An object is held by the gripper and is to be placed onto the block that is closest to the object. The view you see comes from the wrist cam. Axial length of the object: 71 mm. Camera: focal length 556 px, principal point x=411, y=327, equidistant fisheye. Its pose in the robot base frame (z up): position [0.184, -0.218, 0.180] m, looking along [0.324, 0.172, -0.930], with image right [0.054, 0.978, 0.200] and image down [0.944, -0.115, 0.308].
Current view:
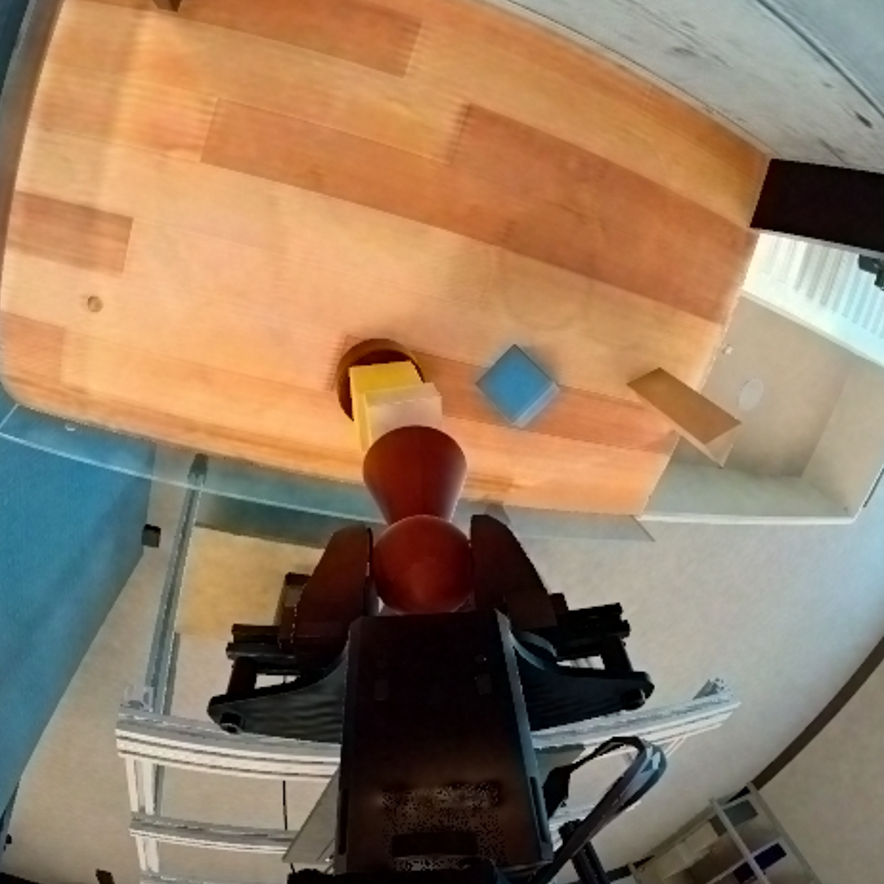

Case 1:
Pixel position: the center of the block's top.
x=407, y=434
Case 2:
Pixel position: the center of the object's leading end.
x=414, y=469
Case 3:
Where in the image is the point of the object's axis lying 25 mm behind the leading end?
x=417, y=508
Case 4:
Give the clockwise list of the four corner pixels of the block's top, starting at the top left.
x=367, y=407, x=441, y=395, x=444, y=458, x=374, y=470
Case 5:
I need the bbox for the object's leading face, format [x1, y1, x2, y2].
[362, 424, 466, 510]
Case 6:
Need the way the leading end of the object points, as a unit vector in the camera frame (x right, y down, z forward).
[-0.03, -0.30, 0.95]
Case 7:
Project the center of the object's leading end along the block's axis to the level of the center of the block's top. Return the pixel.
x=408, y=453
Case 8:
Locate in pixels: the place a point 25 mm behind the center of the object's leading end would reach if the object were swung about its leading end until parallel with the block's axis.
x=429, y=508
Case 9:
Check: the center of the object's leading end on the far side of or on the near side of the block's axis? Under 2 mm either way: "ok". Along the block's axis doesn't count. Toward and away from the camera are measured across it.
Far side
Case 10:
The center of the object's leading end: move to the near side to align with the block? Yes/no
Yes
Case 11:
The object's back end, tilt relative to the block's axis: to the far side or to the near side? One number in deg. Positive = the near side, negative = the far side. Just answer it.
+4
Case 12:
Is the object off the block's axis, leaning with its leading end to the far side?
Yes
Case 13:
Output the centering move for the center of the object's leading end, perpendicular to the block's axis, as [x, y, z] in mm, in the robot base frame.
[-8.9, 0.2, 0.0]
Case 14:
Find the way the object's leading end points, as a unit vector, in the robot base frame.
[0.02, 0.16, -0.99]
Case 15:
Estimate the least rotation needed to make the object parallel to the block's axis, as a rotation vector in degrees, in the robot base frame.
[-9, 1, 0]
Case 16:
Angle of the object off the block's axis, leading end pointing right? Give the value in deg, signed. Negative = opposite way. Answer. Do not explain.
+9
